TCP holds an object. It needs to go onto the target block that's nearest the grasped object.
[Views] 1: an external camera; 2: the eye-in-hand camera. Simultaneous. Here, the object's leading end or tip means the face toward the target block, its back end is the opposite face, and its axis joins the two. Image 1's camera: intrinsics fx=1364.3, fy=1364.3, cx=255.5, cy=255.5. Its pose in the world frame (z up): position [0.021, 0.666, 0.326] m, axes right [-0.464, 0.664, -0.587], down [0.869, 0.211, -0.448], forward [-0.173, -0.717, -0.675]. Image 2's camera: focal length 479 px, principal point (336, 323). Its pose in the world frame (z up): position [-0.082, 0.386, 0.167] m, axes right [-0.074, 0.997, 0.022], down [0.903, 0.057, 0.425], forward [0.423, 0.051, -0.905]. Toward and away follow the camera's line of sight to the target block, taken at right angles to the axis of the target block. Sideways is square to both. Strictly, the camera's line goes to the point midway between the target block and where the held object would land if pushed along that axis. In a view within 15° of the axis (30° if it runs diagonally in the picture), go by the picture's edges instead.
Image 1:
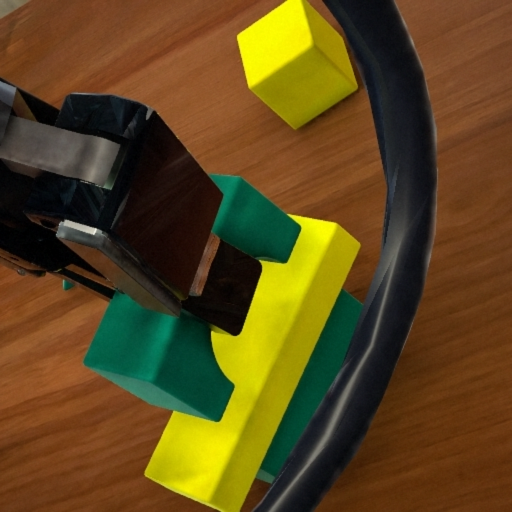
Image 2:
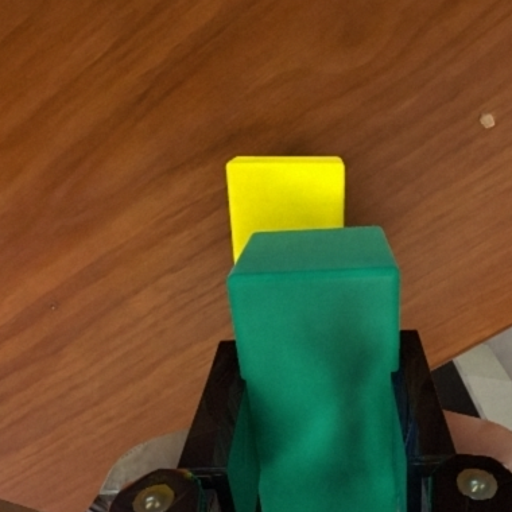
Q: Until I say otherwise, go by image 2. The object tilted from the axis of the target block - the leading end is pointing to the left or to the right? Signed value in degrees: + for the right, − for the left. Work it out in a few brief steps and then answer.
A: Leading end at (324, 348)
20 mm back along its center line: (323, 394)
If it were straight, that would be at (324, 394)
The difference has a component of 0.4 px to the left
At about 4.83 px/mm, that's 0.4 / 4.83 = 0.1 mm
Its back end leans asin(0.1 / 20) = 0° that way
Answer: 0
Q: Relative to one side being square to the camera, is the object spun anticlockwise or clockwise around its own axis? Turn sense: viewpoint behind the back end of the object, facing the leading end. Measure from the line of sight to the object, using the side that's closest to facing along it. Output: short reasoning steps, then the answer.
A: Across its leading end, its midline runs from (265, 351) to (383, 346)
Square to the camera, that would run from (265, 348) to (383, 349)
So it's rolled about 4° anticlockwise
Answer: anticlockwise
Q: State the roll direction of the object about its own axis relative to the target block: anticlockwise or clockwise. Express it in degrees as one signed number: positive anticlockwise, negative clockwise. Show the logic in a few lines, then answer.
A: Across its leading end, its midline runs from (265, 351) to (383, 346)
Matched to the target block, that would run from (265, 349) to (383, 348)
So it's rolled about 3° anticlockwise
Answer: 3
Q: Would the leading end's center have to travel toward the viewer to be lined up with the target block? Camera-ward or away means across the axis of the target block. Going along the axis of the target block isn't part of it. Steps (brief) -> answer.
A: Image 2: leading end at (324, 348), target block at (290, 328)
Image 1: leading end at (227, 316), target block at (239, 348)
Let g be the gap along the axis, d the offset away from image 2's camera, and s the offset to the right in image 2
s ≈ 9.2 mm
In image 2 it looks 3.8 mm out along the axis: 0.44 g + 0.9 d - 0.07 s = 3.8
In image 1 it looks 7.7 mm out along the axis: 0.72 g - 0.09 d - 0.69 s = 7.7
Solving: g = 19.0 mm, d = -4.3 mm
Answer: no
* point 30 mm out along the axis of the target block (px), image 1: (175, 305)
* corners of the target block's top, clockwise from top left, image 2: (223, 161), (345, 162), (341, 453), (249, 453)
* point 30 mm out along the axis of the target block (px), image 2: (282, 385)
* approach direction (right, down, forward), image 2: [-0.02, -0.43, 0.90]
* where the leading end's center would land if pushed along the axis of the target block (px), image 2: (324, 316)
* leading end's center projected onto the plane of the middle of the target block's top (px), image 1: (266, 344)
